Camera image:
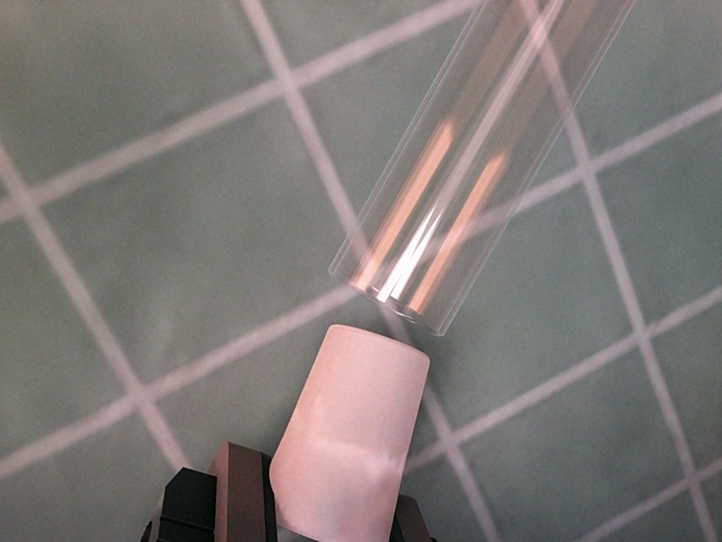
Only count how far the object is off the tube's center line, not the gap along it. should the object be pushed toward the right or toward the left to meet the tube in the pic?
toward the left
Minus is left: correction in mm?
-2.2 mm
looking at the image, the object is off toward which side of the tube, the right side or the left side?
the right side
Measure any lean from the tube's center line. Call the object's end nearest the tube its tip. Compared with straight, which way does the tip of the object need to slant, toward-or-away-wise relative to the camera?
Toward the camera
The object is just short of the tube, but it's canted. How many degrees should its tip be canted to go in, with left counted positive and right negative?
-11°
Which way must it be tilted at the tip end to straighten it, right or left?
right
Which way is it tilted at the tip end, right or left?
left
